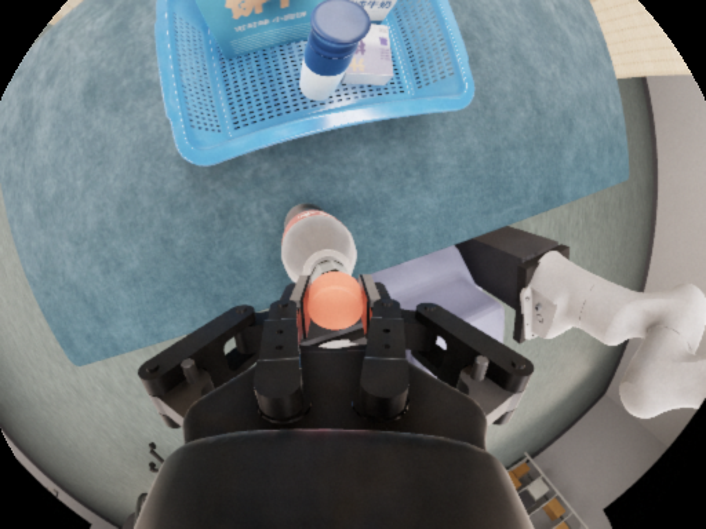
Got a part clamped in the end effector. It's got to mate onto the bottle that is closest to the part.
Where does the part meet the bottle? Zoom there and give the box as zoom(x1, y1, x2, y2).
zoom(280, 230, 420, 370)
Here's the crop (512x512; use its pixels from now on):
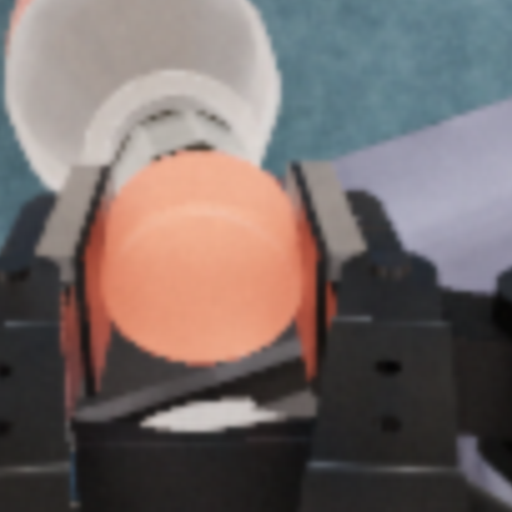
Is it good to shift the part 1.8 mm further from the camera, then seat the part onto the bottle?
Not yet. That move goes the wrong way. Tilt the part's tail end 12 degrees to the right and 8 degrees nearer to the camera, pivoting on its leading end. Shift the part 1.8 mm nearer to the camera. Then slide it straight on.
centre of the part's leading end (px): [201, 226]
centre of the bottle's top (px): [193, 203]
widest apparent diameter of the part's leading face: 185 px
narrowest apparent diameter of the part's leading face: 150 px
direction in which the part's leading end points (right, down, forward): [-0.07, -0.50, 0.86]
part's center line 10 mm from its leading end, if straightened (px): [212, 253]
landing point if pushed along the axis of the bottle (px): [195, 213]
